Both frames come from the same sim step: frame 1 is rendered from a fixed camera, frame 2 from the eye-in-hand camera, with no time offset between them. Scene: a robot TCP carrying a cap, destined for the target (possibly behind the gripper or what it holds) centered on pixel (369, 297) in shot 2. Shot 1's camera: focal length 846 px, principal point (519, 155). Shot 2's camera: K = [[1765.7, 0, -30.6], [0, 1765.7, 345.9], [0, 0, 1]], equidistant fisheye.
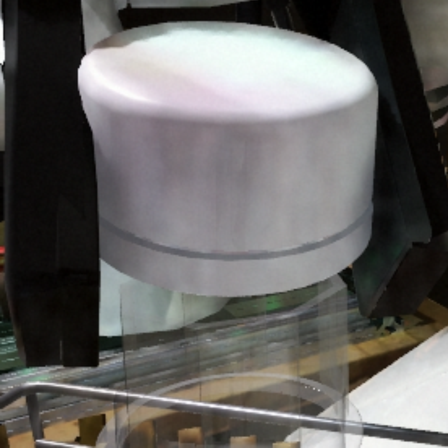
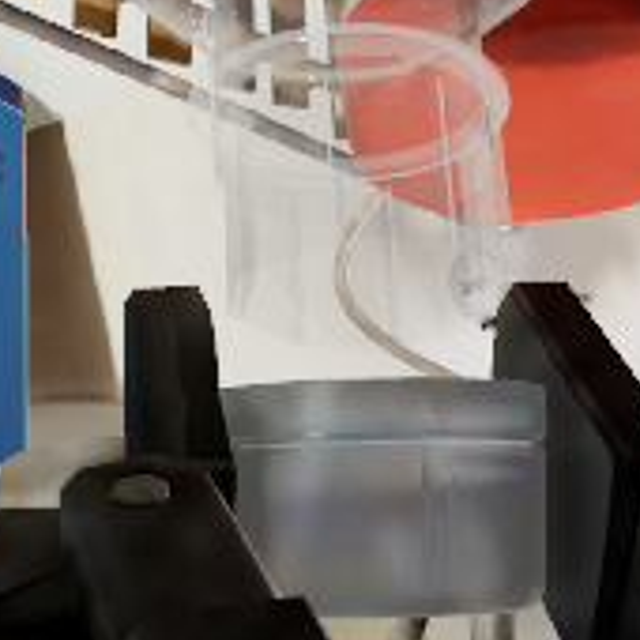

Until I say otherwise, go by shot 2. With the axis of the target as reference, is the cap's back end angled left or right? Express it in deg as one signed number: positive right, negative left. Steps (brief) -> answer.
Leading end at (372, 391)
10 mm back along its center line: (374, 504)
If it were straight, that would be at (378, 499)
The difference has a component of 3.9 px left
At about 11.33 px/mm, that's 3.9 / 11.33 = 0.3 mm
Its back end leans asin(0.3 / 10) = 2° that way, so its leading end points right
Final answer: -2
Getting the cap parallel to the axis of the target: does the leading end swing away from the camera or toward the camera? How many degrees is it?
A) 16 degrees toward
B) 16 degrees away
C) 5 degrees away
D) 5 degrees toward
B
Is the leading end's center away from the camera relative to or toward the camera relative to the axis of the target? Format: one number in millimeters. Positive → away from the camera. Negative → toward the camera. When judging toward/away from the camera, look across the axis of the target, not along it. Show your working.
Shot 2: leading end at (372, 391), target at (369, 297)
Shot 1: leading end at (233, 220), target at (233, 285)
Let g be the gap along the axis, d the offset away from shot 2's camera, and s the offset to the right in shot 2
s ≈ -0.2 mm
In shot 2 it looks 8.3 mm out along the axis: 0.92 g + 0.39 d = 8.3
In shot 1 it looks 7.4 mm out along the axis: 0.94 g - 0.31 d + 0.1 s = 7.4
Solving: g = 8.4 mm, d = 1.5 mm
Final answer: +1.5
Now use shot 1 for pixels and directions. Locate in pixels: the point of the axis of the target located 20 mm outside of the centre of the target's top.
(226, 119)
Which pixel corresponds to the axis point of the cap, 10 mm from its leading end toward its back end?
(234, 143)
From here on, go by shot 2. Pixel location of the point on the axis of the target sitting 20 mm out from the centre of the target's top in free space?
(381, 512)
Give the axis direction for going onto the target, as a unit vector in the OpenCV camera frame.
[0.03, -0.93, 0.37]
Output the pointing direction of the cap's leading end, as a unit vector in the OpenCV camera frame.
[0.00, -0.99, 0.11]
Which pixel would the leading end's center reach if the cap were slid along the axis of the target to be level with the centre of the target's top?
(367, 304)
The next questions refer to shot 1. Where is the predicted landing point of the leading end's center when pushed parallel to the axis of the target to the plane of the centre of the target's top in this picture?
(235, 289)
